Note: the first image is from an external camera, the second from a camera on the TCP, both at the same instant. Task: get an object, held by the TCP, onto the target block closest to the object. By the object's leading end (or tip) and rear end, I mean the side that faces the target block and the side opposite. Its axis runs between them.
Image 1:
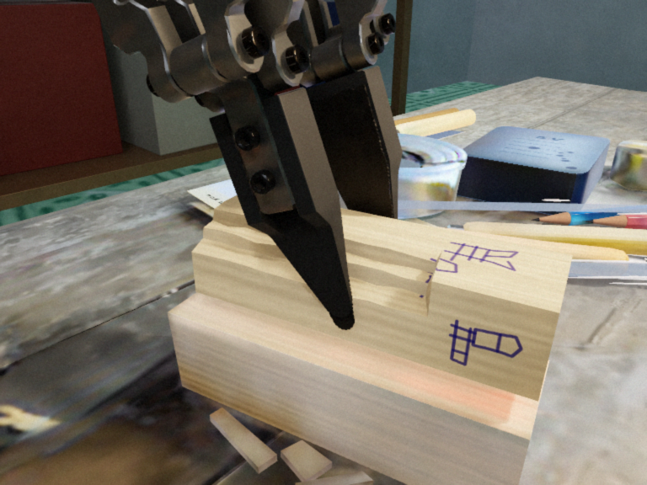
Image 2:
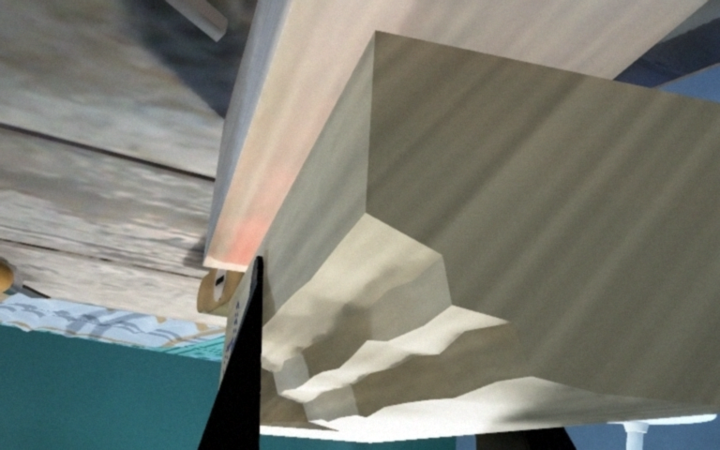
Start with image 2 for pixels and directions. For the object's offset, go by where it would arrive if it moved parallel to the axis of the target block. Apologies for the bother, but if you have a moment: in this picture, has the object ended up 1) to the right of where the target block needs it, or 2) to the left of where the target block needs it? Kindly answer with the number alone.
1
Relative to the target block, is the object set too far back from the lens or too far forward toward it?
Too far back from the lens, 4.8 mm.
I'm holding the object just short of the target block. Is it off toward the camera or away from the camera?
It's off away from the camera.
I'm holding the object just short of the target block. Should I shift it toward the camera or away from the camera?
I should shift it toward the camera.
